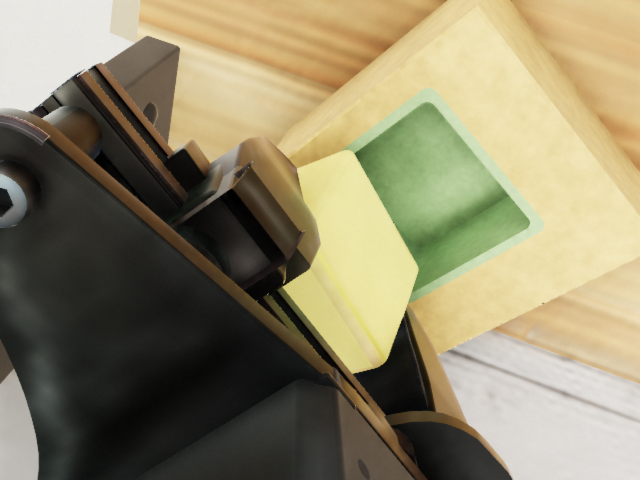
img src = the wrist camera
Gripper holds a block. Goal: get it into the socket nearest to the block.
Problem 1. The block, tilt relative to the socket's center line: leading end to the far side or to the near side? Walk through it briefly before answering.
Leading end at [328, 228]
20 mm back along its center line: [296, 287]
If it were straight, that would be at [303, 284]
The difference has a component of 5.1 px to the far side
At about 4.18 px/mm, that's 5.1 / 4.18 = 1.2 mm
Its back end leans asin(1.2 / 20) = 3° that way, so its leading end points to the near side
Answer: near side
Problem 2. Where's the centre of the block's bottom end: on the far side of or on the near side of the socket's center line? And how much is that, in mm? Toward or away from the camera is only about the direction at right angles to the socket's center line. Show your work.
Leading end at [328, 228], socket at [417, 205]
Gap along the axis ≈ 1.5 mm
Pushed straight in, it lands at [330, 224]
Its miss has a component of 47.0 px to the far side
Scale that way ≈ 4.16 px/mm
Offset = 47.0 / 4.16 = 11.3 mm
Answer: 11.3 mm to the far side
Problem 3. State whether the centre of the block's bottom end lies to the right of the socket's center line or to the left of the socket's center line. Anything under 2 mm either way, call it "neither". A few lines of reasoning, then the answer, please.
Leading end at [328, 228], socket at [417, 205]
Gap along the axis ≈ 1.5 mm
Pushed straight in, it lands at [330, 224]
Its miss has a component of 75.2 px left
Scale that way ≈ 4.93 px/mm
Offset = 75.2 / 4.93 = 15.3 mm
Answer: left
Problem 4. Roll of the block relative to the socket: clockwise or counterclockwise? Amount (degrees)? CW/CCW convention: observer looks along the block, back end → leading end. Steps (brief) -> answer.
Across its leading end, its midline runs from [292, 168] to [362, 283]
Matched to the socket, that would run from [279, 175] to [375, 278]
So it's rolled about 13° clockwise
Answer: 13 deg clockwise
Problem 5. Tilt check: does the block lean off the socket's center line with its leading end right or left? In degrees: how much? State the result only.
3 deg right
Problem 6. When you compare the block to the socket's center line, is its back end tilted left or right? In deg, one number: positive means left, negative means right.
+3
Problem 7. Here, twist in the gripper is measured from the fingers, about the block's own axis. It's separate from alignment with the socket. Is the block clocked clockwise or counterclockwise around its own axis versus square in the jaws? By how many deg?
6 deg clockwise
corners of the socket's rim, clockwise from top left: [307, 187], [428, 98], [533, 224], [407, 295]
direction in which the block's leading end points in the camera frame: [0.31, -0.56, 0.77]
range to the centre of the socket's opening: 13.9 cm
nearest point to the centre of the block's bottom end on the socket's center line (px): [416, 209]
